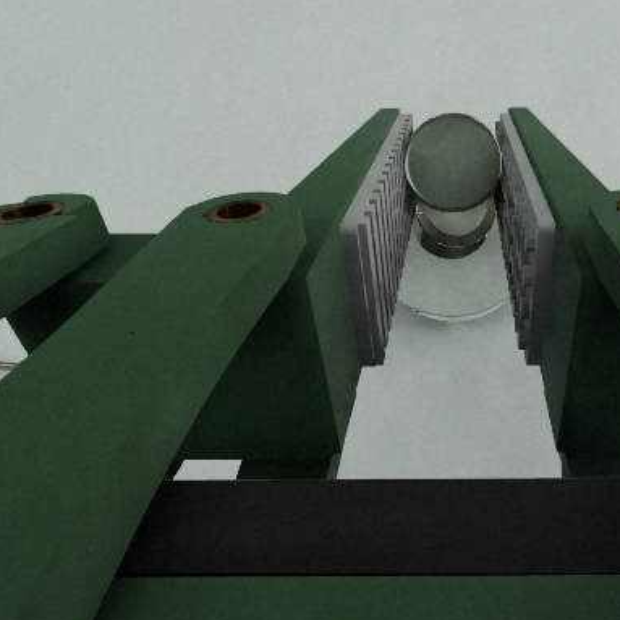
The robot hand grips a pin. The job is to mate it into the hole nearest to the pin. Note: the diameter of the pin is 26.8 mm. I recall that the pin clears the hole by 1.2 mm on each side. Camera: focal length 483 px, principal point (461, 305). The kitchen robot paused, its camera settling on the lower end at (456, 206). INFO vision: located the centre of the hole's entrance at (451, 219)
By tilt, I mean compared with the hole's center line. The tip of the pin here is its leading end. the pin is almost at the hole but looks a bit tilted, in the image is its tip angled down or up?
its tip is angled up.
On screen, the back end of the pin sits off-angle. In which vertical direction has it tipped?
Down
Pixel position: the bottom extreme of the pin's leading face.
(456, 247)
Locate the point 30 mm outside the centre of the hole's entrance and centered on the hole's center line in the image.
(448, 196)
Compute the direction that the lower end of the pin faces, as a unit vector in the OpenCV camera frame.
[0.00, -0.07, 1.00]
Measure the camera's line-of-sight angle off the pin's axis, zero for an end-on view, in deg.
7
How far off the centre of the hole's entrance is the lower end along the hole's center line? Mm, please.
Hard to tell when looking along the axis: roughly 9 to 28 mm. A look from the side would settle it.
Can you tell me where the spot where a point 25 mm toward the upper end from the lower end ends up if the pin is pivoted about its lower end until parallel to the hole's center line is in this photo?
(454, 182)
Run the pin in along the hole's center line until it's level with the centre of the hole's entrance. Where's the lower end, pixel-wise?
(457, 219)
